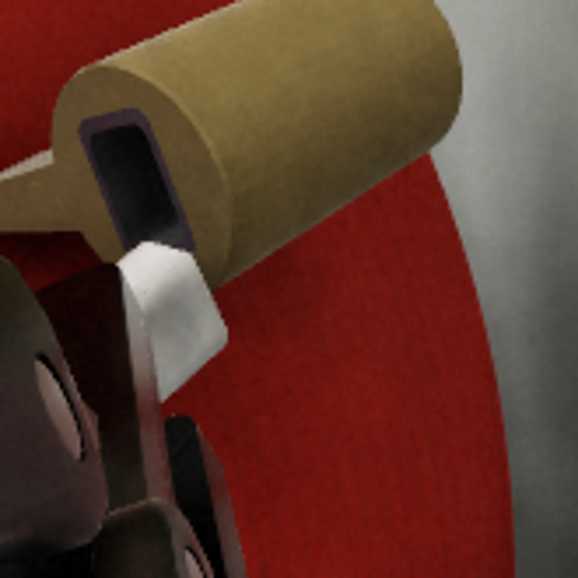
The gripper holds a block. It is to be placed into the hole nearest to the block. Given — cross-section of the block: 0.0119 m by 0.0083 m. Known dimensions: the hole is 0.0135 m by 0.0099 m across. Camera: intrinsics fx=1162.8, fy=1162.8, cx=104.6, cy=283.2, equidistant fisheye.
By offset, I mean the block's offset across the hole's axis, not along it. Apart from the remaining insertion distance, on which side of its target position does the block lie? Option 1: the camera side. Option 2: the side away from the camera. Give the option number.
1
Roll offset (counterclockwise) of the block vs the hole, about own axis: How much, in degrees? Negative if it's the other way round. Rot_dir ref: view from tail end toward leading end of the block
-11
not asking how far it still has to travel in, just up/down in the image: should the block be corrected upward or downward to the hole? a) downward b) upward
b
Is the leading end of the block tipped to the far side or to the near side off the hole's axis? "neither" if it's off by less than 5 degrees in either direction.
near side
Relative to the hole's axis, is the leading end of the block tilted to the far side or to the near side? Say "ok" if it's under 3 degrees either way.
near side
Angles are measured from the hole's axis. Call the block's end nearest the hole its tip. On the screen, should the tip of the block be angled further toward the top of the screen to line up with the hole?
No
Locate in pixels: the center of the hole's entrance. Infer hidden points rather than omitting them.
[135, 187]
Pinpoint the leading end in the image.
[191, 287]
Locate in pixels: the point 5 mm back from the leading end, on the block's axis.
[156, 317]
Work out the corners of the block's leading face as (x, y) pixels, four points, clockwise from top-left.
[143, 234], [195, 248], [238, 341], [187, 323]
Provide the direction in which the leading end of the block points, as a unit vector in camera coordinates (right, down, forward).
[0.72, -0.60, 0.36]
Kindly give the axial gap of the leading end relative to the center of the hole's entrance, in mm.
3.3 mm
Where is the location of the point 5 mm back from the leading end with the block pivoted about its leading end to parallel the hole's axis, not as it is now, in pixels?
[156, 309]
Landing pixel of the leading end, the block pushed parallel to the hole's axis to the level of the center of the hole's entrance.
[213, 273]
